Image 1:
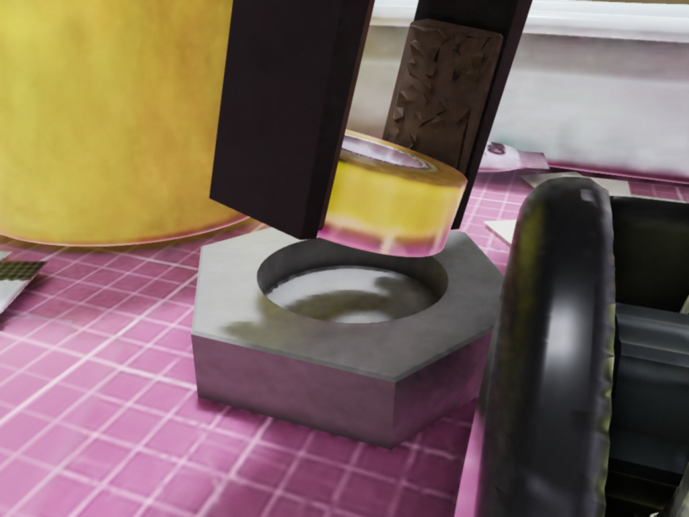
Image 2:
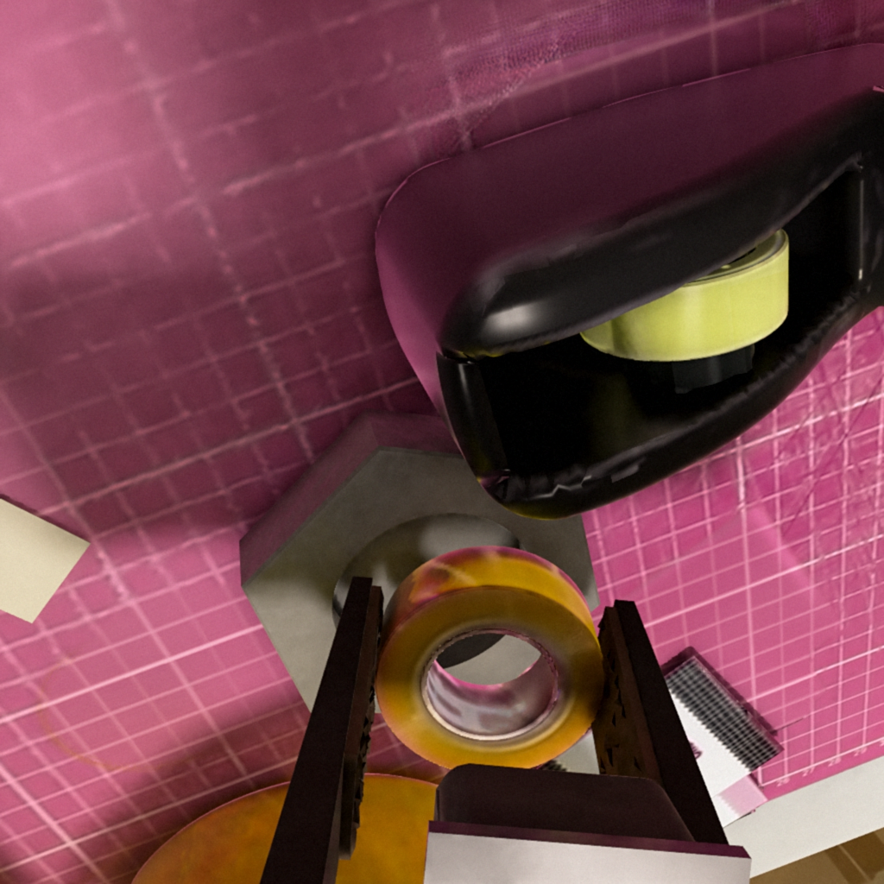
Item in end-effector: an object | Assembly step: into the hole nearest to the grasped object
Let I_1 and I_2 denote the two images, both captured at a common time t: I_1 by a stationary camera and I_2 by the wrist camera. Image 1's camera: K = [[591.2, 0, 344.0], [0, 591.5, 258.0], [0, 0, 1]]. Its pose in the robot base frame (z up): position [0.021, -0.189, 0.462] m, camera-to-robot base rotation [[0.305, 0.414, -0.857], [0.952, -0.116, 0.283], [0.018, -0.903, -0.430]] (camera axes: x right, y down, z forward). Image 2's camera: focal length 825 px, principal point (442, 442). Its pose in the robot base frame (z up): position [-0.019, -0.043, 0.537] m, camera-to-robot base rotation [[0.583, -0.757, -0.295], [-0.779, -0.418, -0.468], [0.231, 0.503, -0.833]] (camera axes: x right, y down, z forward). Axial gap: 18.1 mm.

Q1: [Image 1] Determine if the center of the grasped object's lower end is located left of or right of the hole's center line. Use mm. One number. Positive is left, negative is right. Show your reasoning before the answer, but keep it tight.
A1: Leading end at (347, 216), hole at (352, 272)
Gap along the axis ≈ 18.1 mm
Pushed straight in, it lands at (346, 287)
Its miss has a component of 6.0 px left
Scale that way ≈ 4.1 px/mm
Offset = 6.0 / 4.1 = 1.5 mm
Answer: 1.5
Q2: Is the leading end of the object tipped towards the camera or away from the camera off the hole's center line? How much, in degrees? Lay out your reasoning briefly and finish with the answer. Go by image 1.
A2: If it were straight, the object would be seen about 69° from end-on
It's seen about 76° from end-on
Its back end leans 76 - 69 = 7° away from the camera, so its leading end points towards the camera
Answer: towards, 7 deg
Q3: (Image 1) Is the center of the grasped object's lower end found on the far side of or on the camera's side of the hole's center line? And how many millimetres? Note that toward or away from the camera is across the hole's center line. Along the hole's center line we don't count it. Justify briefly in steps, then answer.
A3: Image 1: leading end at (347, 216), hole at (352, 272)
Image 2: leading end at (486, 637), hole at (434, 597)
Let g be the gap along the axis, d the offset away from image 1's camera, and s the offset to the right in image 1
s ≈ -1.5 mm
In image 1 it looks 12.7 mm out along the axis: 0.89 g + 0.45 d = 12.7
In image 2 it looks 7.7 mm across the axis (right is positive): -0.94 d - 0.35 s = 7.7
Solving: g = 18.1 mm, d = -7.6 mm
Answer: camera's side, 7.6 mm
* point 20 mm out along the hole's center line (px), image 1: (354, 197)
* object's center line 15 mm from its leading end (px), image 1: (366, 151)
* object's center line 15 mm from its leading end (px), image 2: (489, 683)
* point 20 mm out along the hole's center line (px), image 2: (456, 660)
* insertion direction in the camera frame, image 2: [-0.23, -0.50, 0.83]
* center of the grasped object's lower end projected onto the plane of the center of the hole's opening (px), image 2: (465, 582)
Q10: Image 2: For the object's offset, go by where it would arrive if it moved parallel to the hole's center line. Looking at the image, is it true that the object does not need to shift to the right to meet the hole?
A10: Yes
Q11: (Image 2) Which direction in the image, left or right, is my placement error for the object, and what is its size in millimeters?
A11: Right, 7.7 mm
